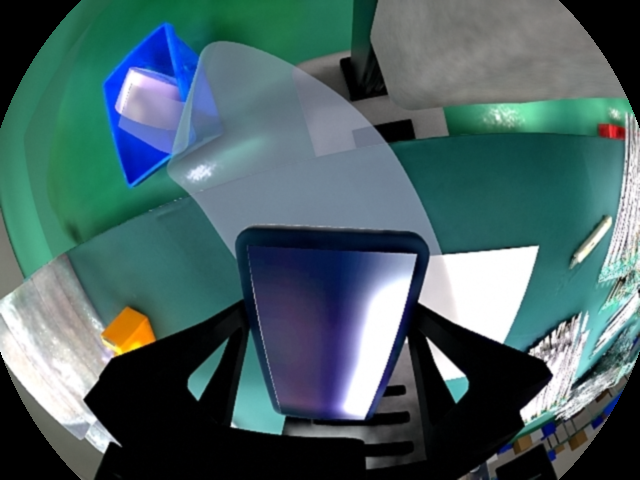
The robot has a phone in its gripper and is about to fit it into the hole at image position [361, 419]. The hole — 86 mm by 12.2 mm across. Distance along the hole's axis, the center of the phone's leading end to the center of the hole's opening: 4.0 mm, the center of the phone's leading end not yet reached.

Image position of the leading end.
[322, 416]

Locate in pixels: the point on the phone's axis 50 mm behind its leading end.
[324, 390]

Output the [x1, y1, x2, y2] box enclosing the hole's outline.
[311, 411, 410, 426]

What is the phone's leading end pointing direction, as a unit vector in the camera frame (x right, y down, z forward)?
[-0.01, 0.91, 0.40]

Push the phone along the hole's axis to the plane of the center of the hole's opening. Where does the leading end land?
[323, 418]

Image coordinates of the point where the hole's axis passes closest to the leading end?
[361, 418]

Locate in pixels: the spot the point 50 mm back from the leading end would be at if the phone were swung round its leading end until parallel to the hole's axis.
[318, 389]

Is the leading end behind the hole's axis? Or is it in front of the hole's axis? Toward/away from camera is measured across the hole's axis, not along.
behind

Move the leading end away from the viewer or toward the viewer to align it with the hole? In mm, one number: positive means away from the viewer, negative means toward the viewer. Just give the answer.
-3

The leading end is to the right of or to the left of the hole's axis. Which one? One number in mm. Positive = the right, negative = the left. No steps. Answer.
-33

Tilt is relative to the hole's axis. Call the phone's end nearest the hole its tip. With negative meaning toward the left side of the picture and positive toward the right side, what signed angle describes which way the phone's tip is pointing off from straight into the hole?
-5°

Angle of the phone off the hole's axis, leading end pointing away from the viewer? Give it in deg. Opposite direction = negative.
1
